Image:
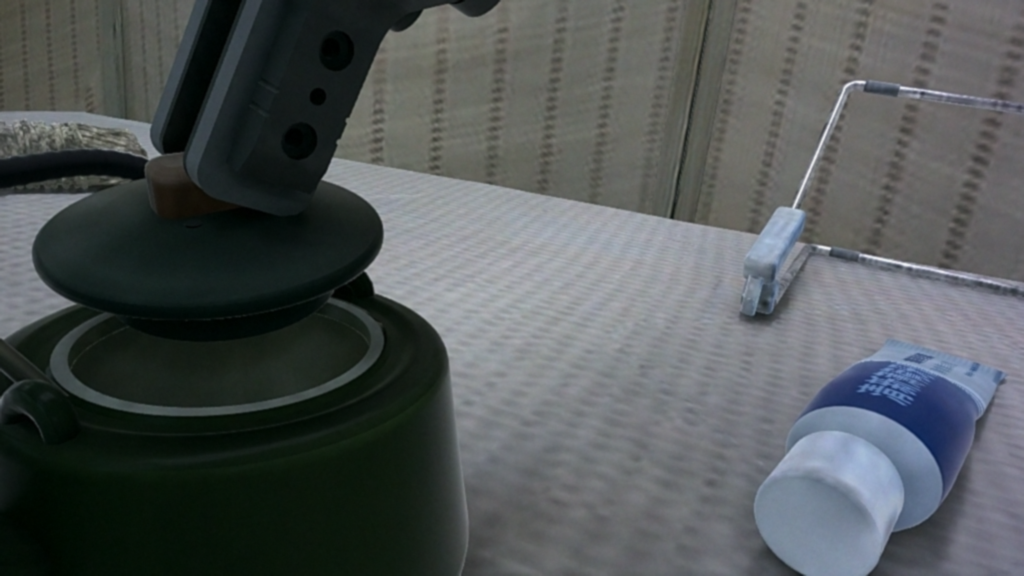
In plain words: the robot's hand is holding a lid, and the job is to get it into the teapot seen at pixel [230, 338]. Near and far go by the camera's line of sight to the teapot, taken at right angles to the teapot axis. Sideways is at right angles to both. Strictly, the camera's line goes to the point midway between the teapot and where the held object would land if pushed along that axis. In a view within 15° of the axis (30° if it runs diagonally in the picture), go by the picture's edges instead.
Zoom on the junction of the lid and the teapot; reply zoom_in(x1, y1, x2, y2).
zoom_in(0, 86, 490, 576)
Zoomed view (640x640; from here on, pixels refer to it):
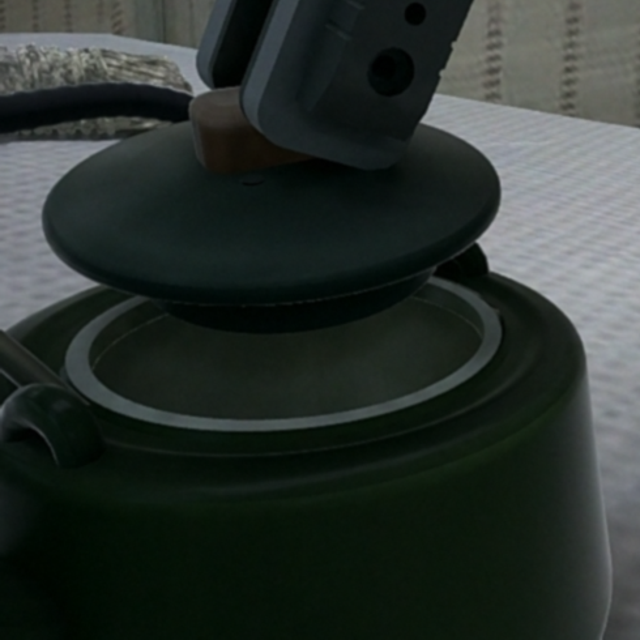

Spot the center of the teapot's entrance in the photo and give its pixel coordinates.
x=300, y=329

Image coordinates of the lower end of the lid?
x=298, y=259

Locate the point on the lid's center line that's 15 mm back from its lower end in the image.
x=287, y=169

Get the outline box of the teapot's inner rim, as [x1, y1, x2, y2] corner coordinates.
[88, 267, 484, 419]

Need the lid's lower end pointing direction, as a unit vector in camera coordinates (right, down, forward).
[-0.09, 0.87, 0.48]

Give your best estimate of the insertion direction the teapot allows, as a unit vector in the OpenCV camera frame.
[-0.09, 0.94, 0.33]

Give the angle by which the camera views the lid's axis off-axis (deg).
61 degrees

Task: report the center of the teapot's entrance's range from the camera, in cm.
14.6 cm

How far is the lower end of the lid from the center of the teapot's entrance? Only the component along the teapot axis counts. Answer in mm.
8.4 mm

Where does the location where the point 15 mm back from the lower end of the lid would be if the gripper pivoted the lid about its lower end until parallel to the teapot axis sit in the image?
x=293, y=164

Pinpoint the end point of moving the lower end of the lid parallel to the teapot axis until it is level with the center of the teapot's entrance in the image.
x=301, y=309

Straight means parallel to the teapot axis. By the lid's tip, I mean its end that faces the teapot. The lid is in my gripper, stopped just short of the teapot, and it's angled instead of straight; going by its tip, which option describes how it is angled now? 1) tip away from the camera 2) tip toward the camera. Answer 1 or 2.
1

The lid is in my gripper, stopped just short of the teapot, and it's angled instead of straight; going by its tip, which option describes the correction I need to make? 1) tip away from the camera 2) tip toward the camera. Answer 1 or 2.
2

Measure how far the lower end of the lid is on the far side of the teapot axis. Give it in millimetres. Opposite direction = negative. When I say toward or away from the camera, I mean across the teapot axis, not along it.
7.7

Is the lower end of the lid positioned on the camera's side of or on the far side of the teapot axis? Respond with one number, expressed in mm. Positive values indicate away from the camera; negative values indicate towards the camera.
7.7

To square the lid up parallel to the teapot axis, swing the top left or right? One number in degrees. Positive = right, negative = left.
3

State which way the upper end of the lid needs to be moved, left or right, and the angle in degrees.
Right, 3 degrees
